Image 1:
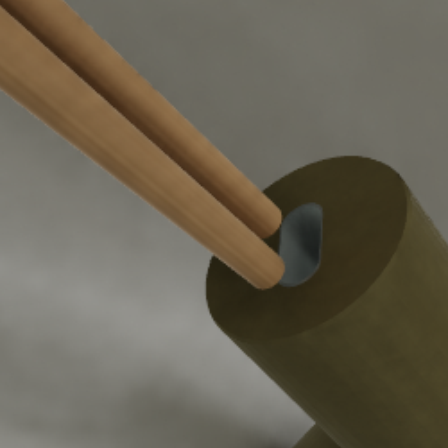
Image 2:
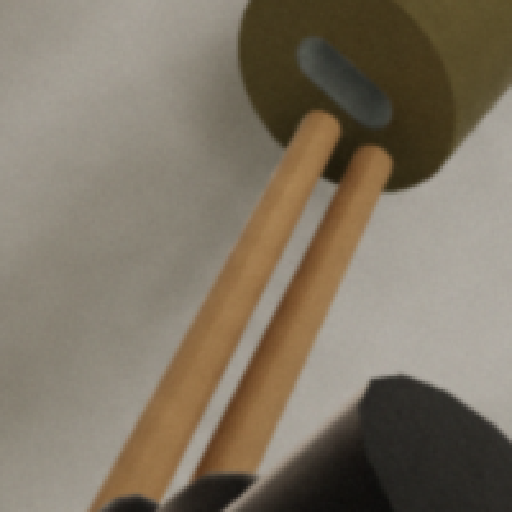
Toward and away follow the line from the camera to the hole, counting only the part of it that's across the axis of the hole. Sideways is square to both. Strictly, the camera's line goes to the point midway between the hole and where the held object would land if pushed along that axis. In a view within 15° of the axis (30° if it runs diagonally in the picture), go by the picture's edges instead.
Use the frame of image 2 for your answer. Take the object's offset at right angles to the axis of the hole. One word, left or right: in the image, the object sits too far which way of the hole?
right

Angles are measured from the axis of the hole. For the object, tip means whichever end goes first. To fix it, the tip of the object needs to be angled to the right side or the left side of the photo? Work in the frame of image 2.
It needs to be angled to the right side.

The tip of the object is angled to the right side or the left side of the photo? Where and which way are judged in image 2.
It is angled to the left side.
